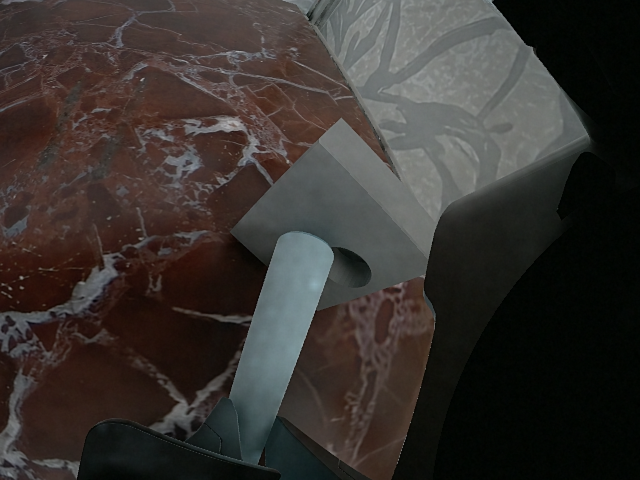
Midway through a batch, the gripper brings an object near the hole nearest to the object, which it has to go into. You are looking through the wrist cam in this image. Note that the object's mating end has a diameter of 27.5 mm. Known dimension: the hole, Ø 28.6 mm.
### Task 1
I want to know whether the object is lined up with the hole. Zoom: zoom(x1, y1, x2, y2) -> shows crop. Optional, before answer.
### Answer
zoom(60, 80, 450, 470)
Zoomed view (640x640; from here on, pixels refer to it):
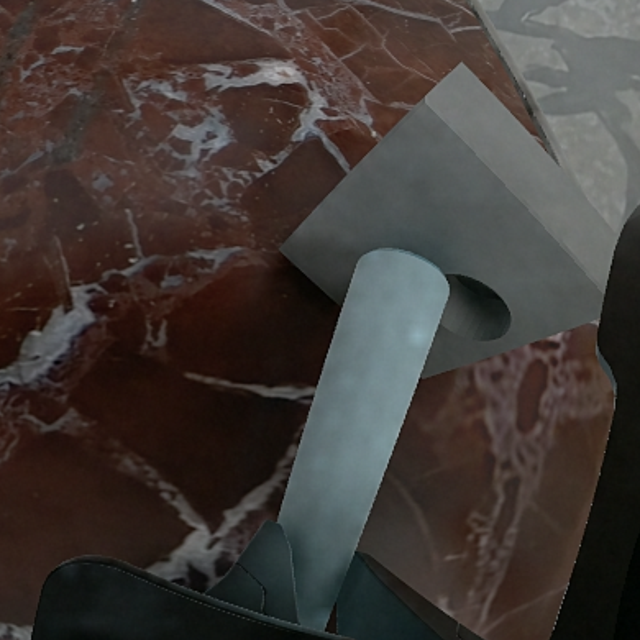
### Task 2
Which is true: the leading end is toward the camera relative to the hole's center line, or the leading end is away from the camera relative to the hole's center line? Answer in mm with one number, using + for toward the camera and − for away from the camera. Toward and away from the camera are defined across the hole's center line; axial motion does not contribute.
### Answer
+6.4
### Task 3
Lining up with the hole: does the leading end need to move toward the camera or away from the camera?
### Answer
away
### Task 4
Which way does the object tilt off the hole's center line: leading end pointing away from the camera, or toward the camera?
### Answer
toward
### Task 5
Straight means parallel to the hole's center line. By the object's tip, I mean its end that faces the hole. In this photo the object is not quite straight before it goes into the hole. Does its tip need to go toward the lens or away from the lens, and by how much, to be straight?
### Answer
Away from the lens, 7°
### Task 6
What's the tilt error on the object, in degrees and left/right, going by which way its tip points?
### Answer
12° left
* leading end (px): (405, 271)
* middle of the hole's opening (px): (466, 309)
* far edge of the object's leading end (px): (396, 290)
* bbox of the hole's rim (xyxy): [423, 274, 511, 341]
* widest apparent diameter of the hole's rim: 94 px
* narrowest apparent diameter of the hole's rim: 58 px
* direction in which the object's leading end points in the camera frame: [0.26, -0.80, 0.54]
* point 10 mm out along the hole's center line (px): (453, 333)
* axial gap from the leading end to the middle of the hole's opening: 4.3 mm
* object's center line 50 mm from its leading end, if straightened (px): (313, 409)
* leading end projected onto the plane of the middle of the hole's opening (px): (412, 261)
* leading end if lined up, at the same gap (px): (461, 319)
